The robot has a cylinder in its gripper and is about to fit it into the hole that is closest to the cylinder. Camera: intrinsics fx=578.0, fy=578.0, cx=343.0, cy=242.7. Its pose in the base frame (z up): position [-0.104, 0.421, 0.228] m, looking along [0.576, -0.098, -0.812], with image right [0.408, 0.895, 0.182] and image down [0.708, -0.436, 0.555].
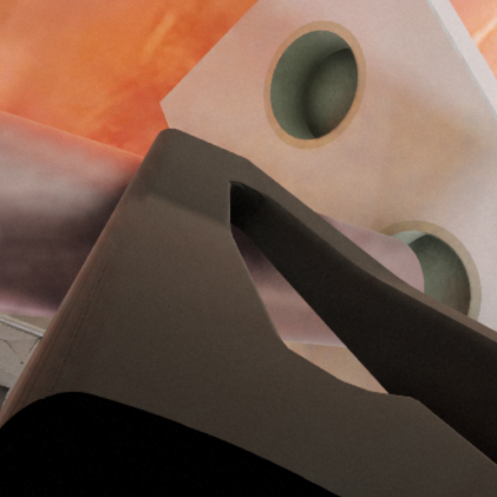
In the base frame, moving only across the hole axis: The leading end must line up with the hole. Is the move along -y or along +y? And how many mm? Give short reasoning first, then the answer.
Move toward the bottom of the picture ≈ 0.8 mm, along [0.69, -0.32, 0.65]
Move to the far side ≈ -2.7 mm, along [0.08, -0.86, -0.51]
y: 0.8 × -0.32 + -2.7 × -0.86 = 2.1 mm
Answer: +y, 2.1 mm
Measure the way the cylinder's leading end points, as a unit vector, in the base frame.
[0.82, 0.46, -0.34]
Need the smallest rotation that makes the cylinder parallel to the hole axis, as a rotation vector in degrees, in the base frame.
[-7, 13, 0]
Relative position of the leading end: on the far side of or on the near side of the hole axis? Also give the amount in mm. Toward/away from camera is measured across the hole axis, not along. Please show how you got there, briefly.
Leading end at x=377, y=292, hole at x=411, y=292
Gap along the axis ≈ 9.6 mm
Pushed straight in, it lands at x=400, y=289
Its miss has a component of 11.3 px to the far side
Scale that way ≈ 4.24 px/mm
Offset = 11.3 / 4.24 = 2.7 mm
Answer: far side, 2.7 mm
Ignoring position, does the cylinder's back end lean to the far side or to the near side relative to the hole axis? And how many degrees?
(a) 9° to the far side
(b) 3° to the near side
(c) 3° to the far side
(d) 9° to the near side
a
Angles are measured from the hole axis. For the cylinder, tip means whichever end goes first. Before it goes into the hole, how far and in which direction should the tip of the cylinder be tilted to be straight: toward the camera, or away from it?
9° away from the camera
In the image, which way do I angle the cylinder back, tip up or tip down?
Tip up
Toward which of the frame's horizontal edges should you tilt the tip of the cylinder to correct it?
Toward the top edge
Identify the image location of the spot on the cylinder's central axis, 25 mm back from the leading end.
x=280, y=271
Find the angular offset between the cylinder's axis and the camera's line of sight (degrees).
41°
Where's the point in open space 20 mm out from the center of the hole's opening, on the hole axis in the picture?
x=361, y=298
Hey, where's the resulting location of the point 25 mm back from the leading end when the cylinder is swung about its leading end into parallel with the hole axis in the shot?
x=299, y=300
